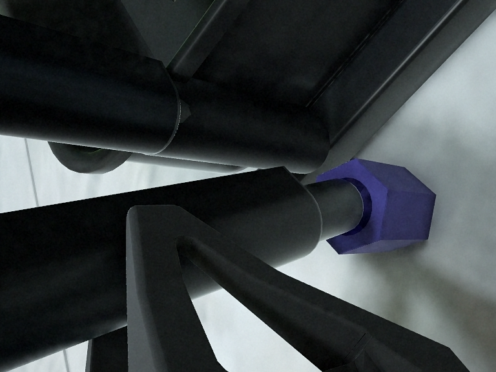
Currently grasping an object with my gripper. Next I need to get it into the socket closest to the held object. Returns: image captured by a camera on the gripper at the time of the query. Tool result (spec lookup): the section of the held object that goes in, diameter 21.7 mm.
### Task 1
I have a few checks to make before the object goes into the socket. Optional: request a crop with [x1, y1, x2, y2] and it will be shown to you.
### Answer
[190, 90, 430, 330]
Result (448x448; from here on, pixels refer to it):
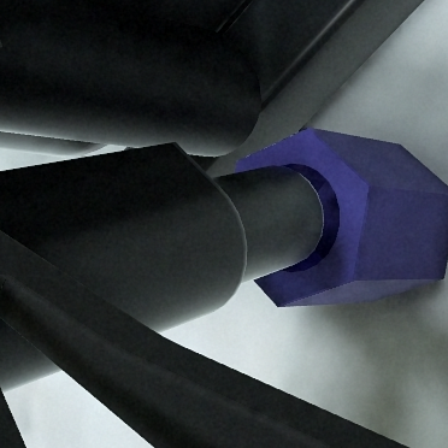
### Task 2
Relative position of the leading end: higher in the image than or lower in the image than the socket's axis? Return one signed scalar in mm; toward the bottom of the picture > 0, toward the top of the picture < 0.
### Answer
0
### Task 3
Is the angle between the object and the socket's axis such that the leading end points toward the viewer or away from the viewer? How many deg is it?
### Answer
away, 1.2°
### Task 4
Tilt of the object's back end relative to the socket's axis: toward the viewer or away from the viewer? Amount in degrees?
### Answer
toward, 1.2°
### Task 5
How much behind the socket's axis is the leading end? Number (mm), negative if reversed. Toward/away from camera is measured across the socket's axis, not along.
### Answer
-1
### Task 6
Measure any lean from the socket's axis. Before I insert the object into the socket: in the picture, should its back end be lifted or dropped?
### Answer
Lifted
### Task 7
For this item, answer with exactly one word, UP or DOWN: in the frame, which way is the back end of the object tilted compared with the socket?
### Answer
DOWN
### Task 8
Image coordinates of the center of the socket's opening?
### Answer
[291, 217]
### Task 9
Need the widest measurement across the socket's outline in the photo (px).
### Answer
108 px
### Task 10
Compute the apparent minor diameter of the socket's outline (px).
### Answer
92 px
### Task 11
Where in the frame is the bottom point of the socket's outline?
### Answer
[288, 272]
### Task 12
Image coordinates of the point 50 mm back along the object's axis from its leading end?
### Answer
[130, 258]
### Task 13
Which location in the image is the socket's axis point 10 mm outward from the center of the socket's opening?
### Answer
[265, 216]
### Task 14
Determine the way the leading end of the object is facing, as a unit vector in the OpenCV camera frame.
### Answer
[0.66, -0.13, 0.74]
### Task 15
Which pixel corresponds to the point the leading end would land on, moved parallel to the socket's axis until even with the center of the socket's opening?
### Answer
[293, 215]
